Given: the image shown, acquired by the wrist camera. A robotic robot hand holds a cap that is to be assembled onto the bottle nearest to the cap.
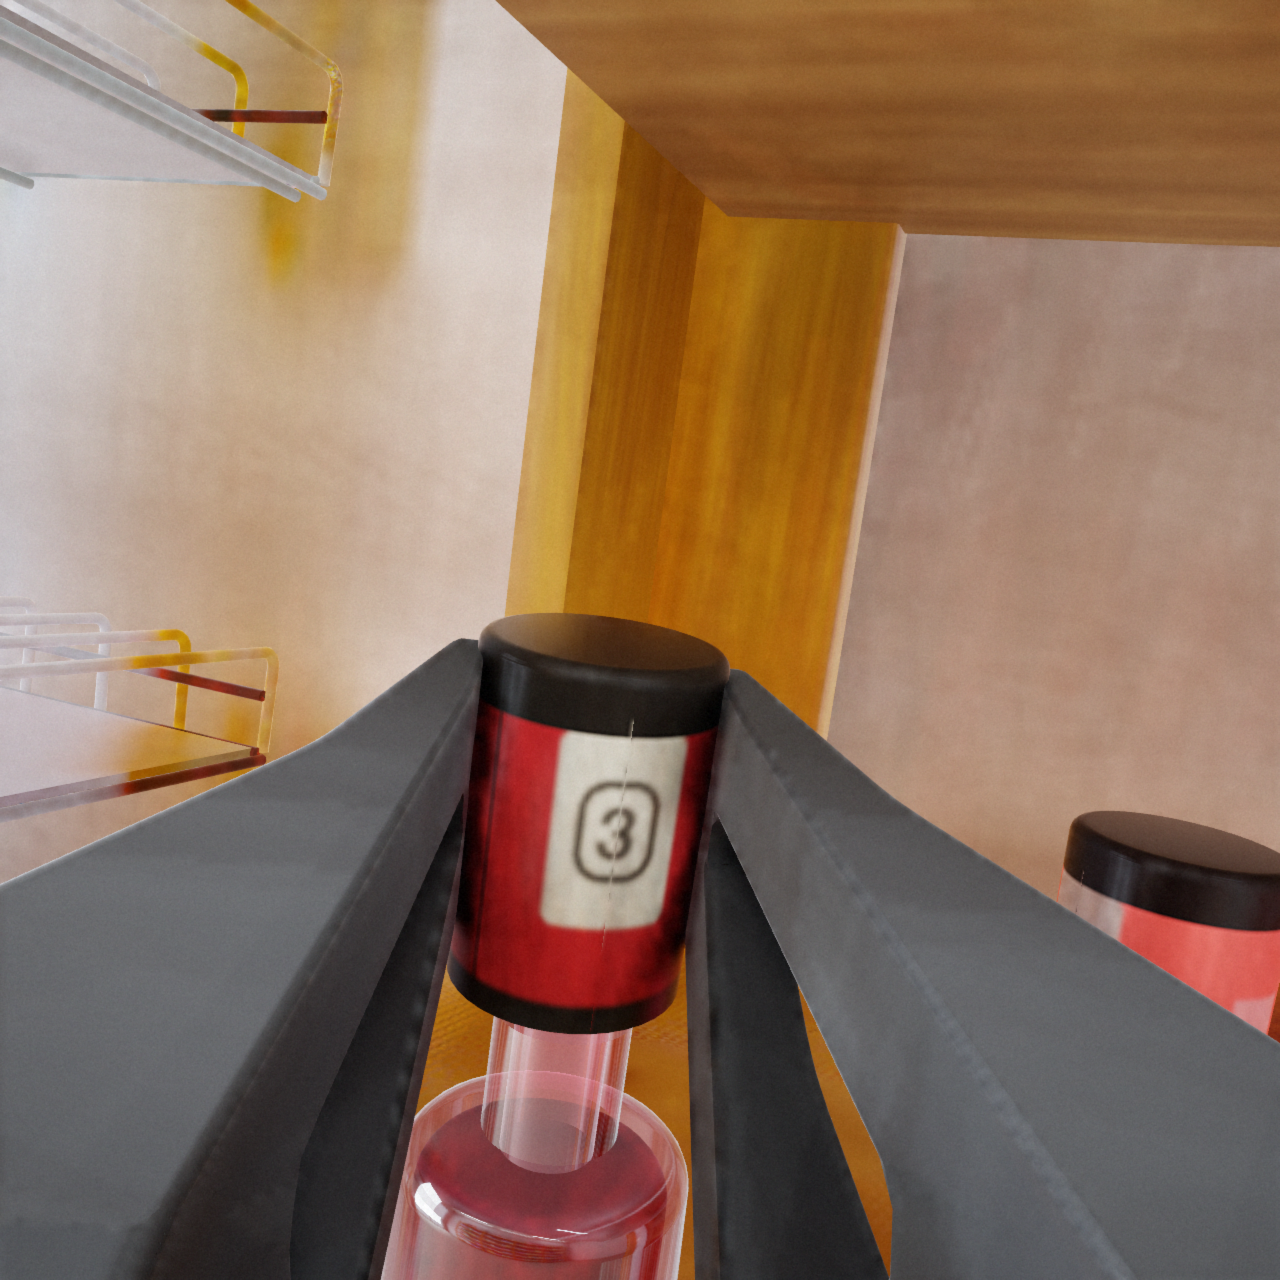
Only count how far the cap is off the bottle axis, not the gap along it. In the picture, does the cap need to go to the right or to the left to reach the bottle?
It needs to go to the right.
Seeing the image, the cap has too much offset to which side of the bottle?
The left
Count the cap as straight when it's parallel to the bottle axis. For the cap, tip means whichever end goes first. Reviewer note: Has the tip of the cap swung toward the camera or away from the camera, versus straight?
The tip has swung 5° away from the camera.
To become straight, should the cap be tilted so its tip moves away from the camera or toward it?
It should be tilted so its tip moves toward the camera.
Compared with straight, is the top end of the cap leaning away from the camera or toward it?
Toward
